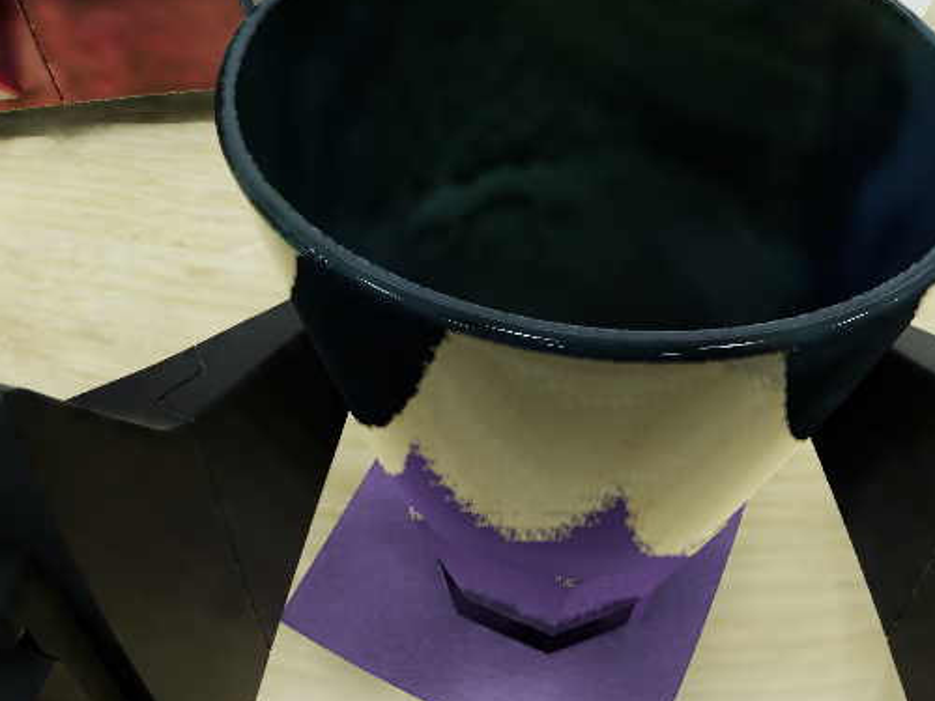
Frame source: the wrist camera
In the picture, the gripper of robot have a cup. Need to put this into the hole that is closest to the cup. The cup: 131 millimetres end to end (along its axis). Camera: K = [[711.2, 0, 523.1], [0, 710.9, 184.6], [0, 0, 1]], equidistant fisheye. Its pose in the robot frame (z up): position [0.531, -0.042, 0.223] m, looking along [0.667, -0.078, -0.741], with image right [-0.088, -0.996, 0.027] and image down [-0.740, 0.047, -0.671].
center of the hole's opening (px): (551, 532)
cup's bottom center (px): (553, 529)
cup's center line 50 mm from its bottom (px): (568, 433)
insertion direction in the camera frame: [-0.03, 0.67, 0.74]
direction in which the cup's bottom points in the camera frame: [-0.02, 0.74, 0.67]
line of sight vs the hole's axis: 15°
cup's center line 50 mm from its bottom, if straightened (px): (572, 459)
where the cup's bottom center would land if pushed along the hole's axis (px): (552, 532)
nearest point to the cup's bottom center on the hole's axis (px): (552, 529)
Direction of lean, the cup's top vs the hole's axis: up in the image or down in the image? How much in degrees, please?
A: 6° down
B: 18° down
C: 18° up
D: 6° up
D
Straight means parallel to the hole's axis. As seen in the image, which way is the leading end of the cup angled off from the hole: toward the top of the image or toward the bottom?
bottom
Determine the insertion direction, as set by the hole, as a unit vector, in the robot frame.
[0.00, 0.00, -1.00]
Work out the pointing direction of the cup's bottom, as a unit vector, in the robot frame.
[-0.10, 0.00, -0.99]
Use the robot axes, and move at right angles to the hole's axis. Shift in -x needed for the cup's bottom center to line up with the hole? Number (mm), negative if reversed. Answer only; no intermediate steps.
0
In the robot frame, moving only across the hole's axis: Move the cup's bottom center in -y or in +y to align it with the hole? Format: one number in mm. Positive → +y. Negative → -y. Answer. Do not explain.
0
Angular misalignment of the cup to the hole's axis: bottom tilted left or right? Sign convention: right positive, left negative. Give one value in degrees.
1
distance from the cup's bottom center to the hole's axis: 0 mm
